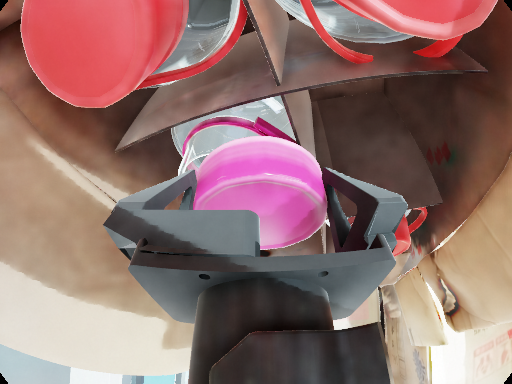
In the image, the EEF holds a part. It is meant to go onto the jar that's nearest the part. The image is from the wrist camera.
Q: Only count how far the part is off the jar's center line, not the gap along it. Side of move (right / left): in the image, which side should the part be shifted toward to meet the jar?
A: Left
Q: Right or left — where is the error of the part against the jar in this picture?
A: Right
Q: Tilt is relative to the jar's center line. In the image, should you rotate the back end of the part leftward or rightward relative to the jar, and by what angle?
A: Leftward, 3.8°
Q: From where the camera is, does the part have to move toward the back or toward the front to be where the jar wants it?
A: back
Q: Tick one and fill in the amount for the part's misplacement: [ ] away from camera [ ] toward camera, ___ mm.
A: Toward camera, 23 mm
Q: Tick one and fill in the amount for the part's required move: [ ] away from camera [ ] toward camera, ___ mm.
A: Away from camera, 23 mm
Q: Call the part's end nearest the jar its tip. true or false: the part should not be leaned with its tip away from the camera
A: true
